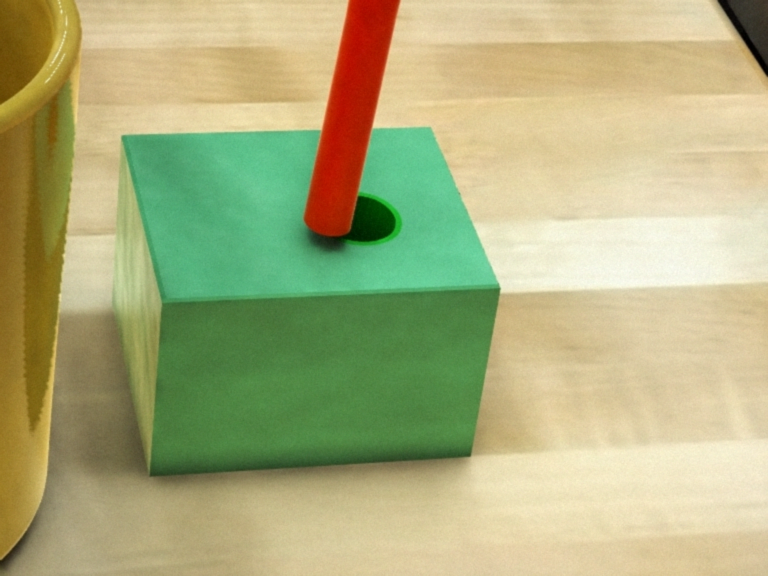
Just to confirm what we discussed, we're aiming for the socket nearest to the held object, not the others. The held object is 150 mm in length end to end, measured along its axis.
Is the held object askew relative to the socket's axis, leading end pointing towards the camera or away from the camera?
towards
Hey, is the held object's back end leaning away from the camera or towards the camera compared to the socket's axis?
away
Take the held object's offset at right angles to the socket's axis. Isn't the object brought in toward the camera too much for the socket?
Yes
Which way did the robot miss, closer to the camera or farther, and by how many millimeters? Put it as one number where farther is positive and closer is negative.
-7.7 mm
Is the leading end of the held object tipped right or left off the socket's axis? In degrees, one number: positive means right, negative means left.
-4
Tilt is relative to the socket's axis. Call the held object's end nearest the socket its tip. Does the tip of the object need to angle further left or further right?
Further right
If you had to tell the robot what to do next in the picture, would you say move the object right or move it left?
I'd say move it right.
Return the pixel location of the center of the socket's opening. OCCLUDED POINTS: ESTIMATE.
x=357, y=218
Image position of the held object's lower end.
x=326, y=222
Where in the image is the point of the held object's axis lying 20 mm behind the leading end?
x=346, y=131
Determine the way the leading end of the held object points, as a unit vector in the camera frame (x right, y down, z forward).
[-0.19, 0.83, 0.52]
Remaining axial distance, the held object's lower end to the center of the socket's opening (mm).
3.4 mm
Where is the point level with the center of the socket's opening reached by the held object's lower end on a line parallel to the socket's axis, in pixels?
x=325, y=237
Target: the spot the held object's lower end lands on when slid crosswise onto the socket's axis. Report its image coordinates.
x=359, y=203
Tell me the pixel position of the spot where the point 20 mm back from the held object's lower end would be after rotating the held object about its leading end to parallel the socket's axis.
x=337, y=134
